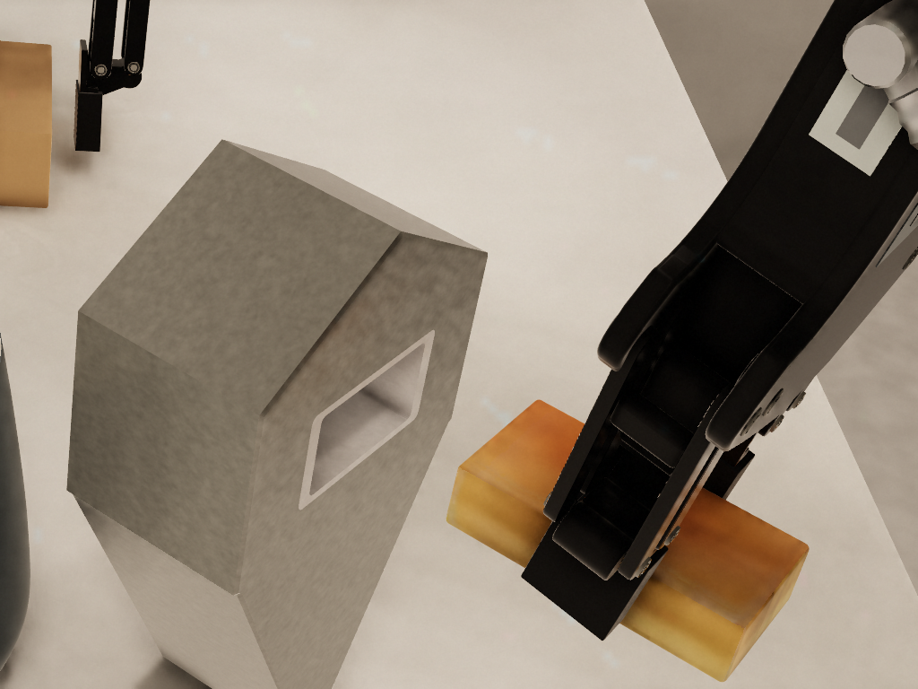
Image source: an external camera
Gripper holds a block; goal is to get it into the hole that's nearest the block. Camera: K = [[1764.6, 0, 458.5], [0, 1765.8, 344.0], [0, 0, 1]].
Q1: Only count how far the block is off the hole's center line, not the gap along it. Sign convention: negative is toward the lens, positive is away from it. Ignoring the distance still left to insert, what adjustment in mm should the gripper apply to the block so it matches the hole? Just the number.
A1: 4
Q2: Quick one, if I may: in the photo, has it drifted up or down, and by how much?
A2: Up, 5 mm
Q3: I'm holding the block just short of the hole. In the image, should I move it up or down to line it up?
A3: down
